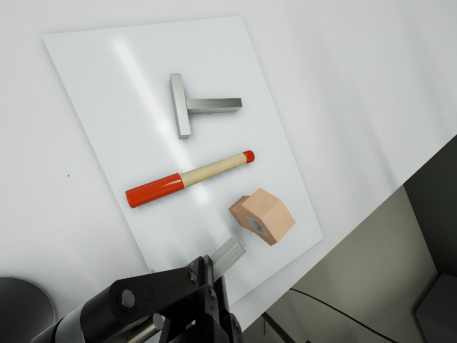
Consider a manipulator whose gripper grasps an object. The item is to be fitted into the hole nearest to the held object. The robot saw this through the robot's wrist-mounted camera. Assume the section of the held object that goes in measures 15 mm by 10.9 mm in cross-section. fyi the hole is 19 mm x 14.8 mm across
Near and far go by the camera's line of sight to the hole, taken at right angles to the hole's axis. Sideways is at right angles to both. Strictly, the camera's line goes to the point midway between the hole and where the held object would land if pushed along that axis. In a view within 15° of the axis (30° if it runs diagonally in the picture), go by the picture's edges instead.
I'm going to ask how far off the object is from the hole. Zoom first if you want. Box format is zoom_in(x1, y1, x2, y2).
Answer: zoom_in(190, 170, 290, 270)
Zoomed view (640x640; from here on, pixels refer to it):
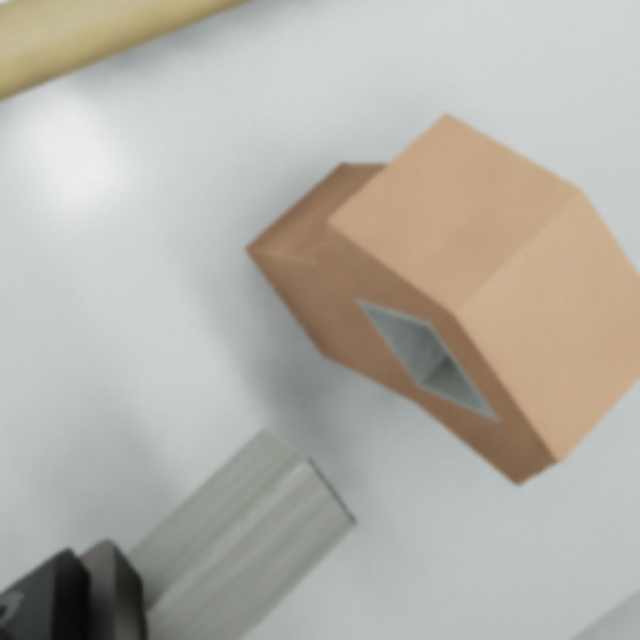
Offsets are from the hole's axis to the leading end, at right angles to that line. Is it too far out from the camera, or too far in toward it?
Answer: Too far in toward the camera, 4.7 mm.
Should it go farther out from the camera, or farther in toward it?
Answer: Farther out from the camera, 4.7 mm.
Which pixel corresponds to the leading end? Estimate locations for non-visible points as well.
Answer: (309, 472)
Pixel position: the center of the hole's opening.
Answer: (423, 357)
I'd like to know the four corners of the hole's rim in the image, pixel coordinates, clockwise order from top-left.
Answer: (362, 305), (428, 327), (490, 413), (419, 383)
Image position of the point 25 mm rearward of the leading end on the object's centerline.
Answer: (158, 617)
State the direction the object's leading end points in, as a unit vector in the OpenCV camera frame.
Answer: [0.75, -0.58, 0.32]
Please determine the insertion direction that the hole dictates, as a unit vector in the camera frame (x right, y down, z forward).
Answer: [0.74, -0.59, 0.33]
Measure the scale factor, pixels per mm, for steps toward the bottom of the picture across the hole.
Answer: 7.6
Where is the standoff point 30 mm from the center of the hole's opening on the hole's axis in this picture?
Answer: (262, 514)
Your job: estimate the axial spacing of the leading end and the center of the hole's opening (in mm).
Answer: 22.6 mm
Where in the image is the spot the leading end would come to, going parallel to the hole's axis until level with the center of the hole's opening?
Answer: (432, 352)
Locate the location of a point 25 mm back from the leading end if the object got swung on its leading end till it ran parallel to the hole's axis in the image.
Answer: (160, 619)
